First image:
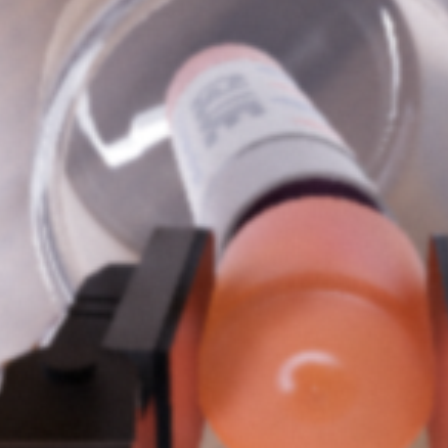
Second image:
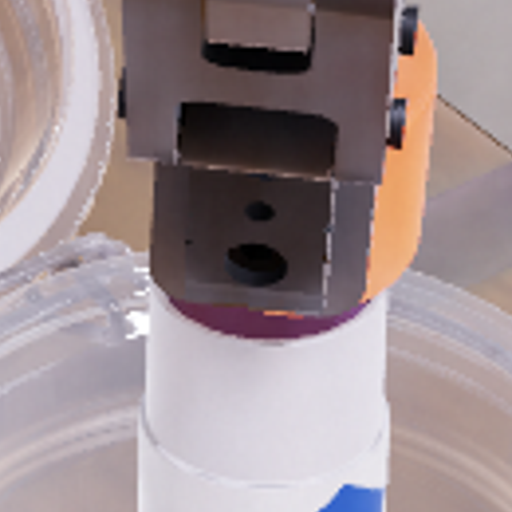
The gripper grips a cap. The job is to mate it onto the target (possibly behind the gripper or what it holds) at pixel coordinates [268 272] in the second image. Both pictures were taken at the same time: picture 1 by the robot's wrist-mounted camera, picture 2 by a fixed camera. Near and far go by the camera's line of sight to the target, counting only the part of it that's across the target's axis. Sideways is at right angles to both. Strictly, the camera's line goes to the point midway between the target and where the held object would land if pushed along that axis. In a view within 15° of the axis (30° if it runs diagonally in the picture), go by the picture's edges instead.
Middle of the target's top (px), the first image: (312, 262)
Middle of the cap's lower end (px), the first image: (321, 296)
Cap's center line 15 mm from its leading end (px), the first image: (318, 348)
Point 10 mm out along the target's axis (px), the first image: (326, 288)
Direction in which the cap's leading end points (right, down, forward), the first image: [0.02, -0.23, 0.97]
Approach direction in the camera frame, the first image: [-0.18, -0.17, 0.97]
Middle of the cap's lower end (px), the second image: (289, 218)
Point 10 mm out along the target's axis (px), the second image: (270, 195)
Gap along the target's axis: 7 mm
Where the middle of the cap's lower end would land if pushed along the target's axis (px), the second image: (288, 275)
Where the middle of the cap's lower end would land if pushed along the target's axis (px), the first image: (311, 277)
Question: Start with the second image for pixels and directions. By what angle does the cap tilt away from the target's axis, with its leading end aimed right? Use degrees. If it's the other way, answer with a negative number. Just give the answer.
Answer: -3
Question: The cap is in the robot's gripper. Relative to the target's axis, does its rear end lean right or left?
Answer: Right
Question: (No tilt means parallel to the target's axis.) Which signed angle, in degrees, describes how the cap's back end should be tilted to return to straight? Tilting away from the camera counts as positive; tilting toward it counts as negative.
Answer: +12°
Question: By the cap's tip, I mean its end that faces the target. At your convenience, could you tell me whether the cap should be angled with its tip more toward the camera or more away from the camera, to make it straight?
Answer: Toward
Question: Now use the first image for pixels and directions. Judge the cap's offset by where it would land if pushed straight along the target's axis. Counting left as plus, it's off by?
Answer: 1 mm
